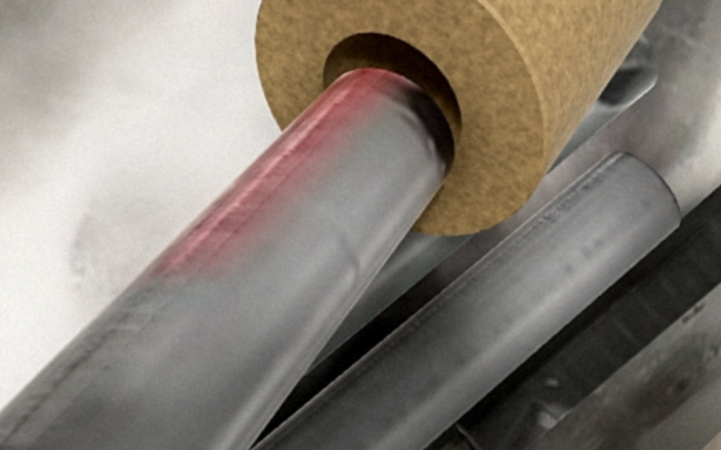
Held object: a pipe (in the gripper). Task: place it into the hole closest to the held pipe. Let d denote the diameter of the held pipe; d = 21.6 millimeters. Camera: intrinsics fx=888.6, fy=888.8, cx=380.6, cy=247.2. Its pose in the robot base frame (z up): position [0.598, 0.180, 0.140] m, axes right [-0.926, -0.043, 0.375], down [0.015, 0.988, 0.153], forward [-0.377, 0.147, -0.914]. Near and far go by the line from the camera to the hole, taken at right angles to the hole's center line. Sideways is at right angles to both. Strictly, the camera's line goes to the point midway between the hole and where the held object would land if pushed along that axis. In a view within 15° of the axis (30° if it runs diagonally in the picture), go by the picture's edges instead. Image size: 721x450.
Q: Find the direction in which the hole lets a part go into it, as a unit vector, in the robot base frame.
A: [-0.70, -0.54, -0.47]
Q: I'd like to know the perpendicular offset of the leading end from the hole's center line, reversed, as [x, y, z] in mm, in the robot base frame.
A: [1.3, -3.3, 1.8]
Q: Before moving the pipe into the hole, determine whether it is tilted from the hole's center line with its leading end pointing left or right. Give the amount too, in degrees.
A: Left, 1°
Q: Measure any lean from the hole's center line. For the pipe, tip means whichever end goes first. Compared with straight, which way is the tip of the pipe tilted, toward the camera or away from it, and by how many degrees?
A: Away from the camera, 4°
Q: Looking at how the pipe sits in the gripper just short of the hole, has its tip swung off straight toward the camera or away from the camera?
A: Its tip has swung 4° away from the camera.
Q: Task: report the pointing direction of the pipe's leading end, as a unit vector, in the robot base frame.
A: [-0.68, -0.52, -0.53]
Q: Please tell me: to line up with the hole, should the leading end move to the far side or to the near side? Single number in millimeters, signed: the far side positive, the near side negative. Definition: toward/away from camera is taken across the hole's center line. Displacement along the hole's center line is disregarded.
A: -3.1
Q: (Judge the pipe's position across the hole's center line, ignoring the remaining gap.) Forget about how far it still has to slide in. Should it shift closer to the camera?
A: Yes
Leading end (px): (386, 135)
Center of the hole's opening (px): (390, 105)
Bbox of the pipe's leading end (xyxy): [322, 68, 454, 196]
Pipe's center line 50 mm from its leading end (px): (182, 371)
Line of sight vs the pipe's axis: 43°
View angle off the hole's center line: 45°
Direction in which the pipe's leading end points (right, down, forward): [0.45, -0.60, 0.66]
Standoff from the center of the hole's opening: 1.9 mm
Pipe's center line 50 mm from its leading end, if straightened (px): (166, 374)
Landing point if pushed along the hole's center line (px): (392, 128)
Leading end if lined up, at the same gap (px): (383, 112)
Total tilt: 4°
